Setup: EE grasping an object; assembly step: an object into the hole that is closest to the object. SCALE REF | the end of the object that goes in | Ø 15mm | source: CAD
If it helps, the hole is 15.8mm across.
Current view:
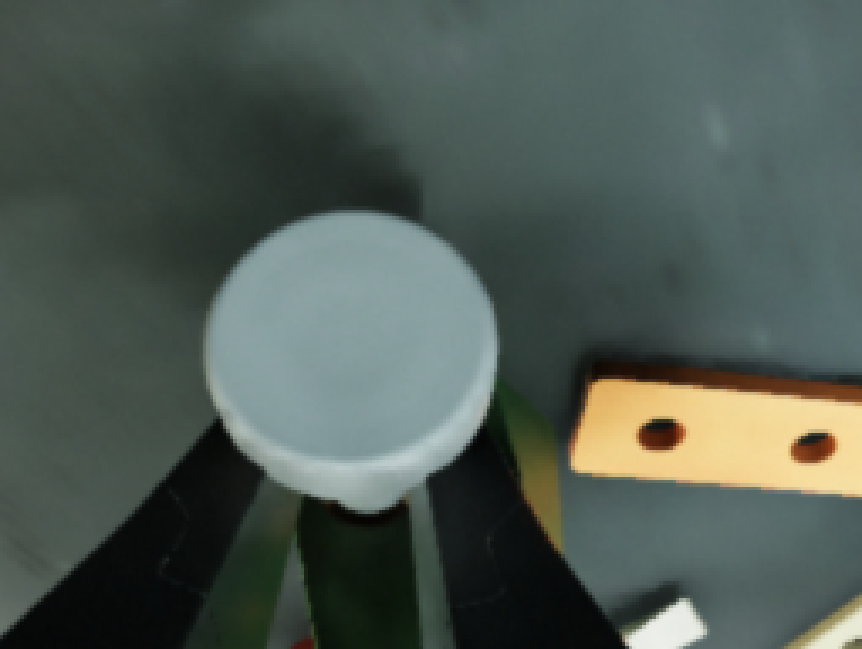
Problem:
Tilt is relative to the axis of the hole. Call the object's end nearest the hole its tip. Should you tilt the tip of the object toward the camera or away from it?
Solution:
toward

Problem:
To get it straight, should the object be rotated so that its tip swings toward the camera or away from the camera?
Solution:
Toward the camera

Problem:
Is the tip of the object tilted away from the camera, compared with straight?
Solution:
Yes

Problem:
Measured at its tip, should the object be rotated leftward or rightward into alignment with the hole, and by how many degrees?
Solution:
Leftward, 2°

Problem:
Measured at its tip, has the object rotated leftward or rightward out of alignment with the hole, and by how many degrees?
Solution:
Rightward, 2°
